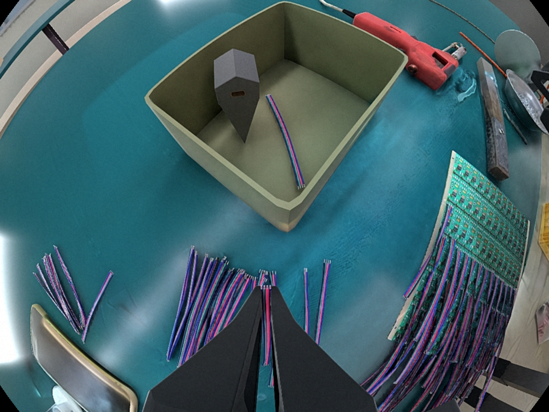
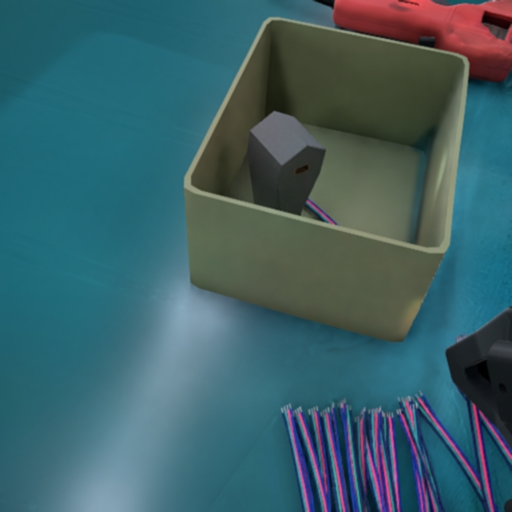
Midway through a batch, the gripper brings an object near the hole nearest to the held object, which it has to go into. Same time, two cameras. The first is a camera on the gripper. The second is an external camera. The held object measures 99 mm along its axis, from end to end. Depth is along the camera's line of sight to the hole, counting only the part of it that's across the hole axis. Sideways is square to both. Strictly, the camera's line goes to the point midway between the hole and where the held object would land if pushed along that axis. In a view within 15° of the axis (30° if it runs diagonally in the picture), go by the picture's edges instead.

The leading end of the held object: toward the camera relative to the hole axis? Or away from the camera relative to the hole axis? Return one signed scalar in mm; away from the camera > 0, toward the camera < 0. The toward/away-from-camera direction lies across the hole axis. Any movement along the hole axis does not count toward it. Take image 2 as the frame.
-2.2
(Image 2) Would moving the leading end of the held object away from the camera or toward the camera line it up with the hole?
Away
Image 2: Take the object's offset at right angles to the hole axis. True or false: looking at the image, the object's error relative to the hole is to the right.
True
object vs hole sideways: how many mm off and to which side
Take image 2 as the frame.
1.7 mm, right
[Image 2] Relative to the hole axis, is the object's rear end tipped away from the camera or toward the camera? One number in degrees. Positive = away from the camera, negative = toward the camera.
32.5
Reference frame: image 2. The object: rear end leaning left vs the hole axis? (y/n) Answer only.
Yes
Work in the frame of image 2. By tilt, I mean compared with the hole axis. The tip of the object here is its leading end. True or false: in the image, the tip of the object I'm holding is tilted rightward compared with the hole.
True
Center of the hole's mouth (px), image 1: [238, 93]
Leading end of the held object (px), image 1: [265, 285]
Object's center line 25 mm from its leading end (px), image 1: [265, 316]
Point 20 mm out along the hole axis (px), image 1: [241, 118]
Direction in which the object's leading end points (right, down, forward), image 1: [0.03, -0.88, -0.48]
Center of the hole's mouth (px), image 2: [301, 169]
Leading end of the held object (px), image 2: [460, 335]
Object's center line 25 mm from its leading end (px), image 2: [470, 394]
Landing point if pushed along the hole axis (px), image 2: [302, 165]
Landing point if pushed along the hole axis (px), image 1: [237, 90]
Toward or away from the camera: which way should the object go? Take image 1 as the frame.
Away from the camera
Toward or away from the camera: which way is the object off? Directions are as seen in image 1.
Toward the camera
